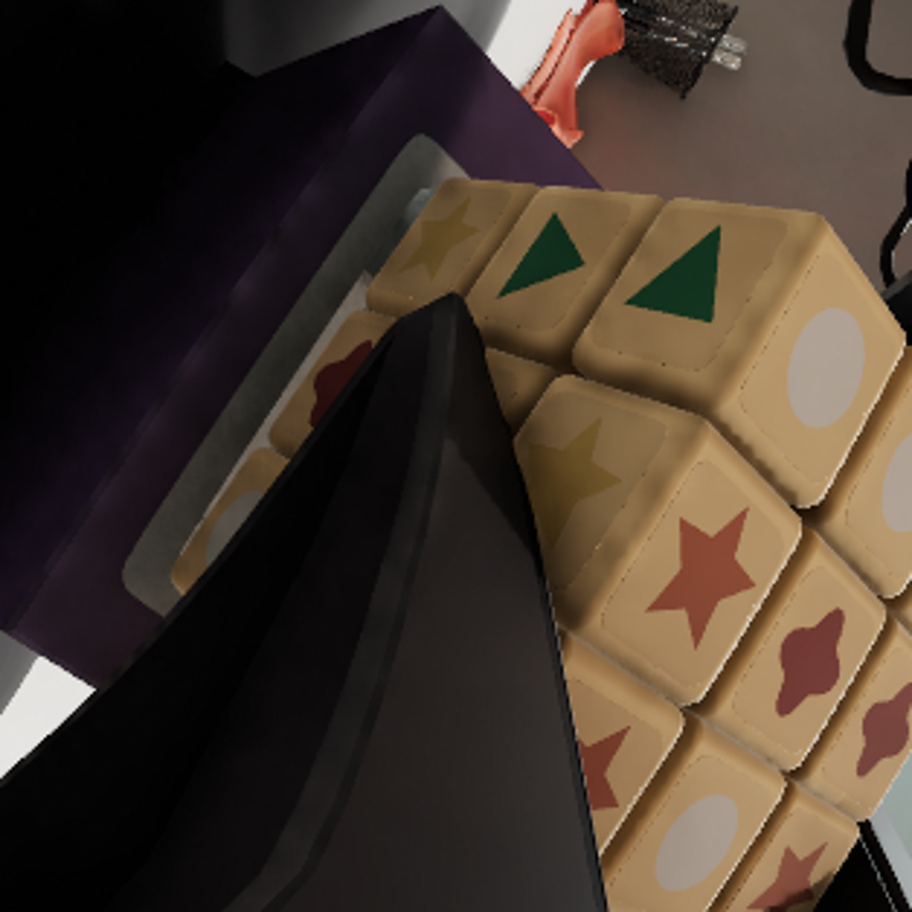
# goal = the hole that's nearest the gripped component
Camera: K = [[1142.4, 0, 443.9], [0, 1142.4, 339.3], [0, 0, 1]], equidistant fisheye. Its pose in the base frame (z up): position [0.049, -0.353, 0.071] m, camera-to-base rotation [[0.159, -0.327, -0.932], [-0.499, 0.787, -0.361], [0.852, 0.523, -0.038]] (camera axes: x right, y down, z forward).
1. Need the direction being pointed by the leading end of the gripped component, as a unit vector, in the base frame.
[-0.81, -0.17, -0.56]

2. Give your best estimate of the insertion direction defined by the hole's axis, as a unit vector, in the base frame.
[-0.84, 0.00, -0.54]

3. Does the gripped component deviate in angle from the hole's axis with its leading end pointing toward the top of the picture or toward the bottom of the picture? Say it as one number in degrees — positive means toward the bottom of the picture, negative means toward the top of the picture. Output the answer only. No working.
-10.0

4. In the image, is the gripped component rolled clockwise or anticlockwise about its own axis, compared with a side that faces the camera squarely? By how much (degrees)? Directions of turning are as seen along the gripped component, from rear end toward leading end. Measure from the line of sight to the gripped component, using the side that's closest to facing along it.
8.3° clockwise

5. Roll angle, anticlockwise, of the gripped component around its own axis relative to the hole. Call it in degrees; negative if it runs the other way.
2.9

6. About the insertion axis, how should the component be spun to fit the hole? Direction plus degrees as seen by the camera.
CW 2.9°

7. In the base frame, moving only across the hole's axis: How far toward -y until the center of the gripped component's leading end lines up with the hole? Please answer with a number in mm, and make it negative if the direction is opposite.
1.5

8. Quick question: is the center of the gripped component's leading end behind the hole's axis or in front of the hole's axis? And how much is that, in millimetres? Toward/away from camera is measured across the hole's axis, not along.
4.8 mm in front

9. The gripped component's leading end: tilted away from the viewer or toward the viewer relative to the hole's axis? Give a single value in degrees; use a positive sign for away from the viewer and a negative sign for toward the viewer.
2.4

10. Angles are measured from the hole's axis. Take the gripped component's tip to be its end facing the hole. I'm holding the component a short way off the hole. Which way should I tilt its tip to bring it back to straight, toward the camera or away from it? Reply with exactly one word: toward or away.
toward

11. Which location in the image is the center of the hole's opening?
(457, 493)

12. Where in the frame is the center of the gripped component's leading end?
(462, 490)

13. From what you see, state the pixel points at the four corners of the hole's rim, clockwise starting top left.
(425, 179), (668, 435), (485, 774), (169, 567)

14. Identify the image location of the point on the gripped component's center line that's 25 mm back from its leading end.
(584, 552)

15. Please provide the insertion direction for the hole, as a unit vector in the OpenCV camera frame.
[-0.60, -0.01, 0.80]

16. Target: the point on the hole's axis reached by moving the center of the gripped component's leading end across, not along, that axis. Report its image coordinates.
(490, 499)

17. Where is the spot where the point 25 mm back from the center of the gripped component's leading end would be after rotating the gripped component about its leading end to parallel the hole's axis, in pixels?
(600, 515)

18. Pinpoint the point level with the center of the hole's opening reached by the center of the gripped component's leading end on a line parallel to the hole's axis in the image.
(430, 484)
